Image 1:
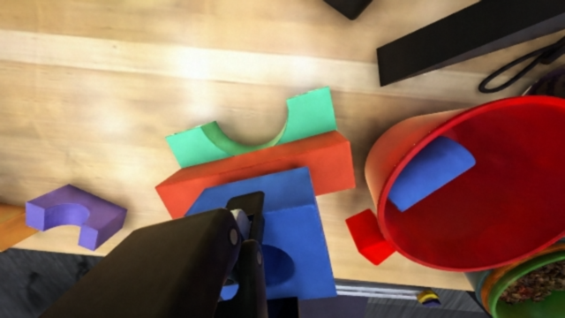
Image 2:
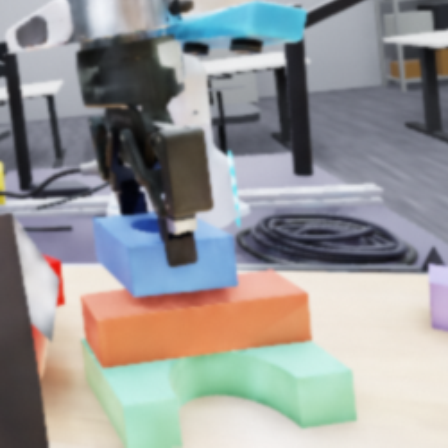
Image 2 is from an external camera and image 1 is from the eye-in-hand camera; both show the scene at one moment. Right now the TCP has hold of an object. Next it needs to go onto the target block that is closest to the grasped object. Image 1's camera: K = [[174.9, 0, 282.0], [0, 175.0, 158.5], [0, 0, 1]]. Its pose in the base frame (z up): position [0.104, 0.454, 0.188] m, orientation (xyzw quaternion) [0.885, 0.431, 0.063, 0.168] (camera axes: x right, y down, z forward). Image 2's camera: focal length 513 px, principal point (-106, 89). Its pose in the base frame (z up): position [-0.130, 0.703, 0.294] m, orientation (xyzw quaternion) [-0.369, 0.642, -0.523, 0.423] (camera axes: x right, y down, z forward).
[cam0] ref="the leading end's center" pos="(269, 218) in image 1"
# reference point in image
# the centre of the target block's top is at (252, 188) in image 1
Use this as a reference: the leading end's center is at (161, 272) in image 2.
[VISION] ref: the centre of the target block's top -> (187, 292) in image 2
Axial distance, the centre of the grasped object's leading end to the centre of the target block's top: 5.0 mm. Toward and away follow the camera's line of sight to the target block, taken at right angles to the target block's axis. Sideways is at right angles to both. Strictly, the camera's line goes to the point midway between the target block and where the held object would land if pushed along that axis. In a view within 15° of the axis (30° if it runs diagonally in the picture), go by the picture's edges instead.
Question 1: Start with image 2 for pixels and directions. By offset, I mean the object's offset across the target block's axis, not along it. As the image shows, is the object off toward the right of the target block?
No
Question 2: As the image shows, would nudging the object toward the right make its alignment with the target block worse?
No
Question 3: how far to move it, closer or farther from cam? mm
closer, 20.3 mm
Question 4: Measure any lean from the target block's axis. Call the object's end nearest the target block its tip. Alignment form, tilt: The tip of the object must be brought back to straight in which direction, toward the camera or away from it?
The tip must be brought back 5° away from the camera.
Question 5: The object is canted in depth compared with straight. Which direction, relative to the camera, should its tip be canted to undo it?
Away from the camera
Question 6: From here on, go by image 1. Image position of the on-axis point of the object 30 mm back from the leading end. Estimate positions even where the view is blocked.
(264, 253)
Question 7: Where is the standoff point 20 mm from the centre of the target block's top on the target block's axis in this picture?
(246, 204)
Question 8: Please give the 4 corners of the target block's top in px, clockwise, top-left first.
(152, 188), (350, 140), (357, 188), (175, 226)
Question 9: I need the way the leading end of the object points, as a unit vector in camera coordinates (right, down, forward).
[0.05, -0.43, 0.90]
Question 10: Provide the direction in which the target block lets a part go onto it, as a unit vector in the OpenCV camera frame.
[0.03, -0.35, 0.94]
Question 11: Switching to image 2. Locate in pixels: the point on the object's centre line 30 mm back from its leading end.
(157, 235)
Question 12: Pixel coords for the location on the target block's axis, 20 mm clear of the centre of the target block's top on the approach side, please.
(184, 267)
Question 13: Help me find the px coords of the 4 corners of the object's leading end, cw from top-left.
(96, 260), (184, 251), (239, 286), (133, 297)
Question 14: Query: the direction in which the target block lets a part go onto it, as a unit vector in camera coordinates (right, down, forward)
[0.16, 0.98, 0.10]
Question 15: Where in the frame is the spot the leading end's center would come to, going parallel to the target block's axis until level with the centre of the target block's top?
(161, 278)
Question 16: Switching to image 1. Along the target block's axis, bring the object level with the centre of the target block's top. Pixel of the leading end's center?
(270, 213)
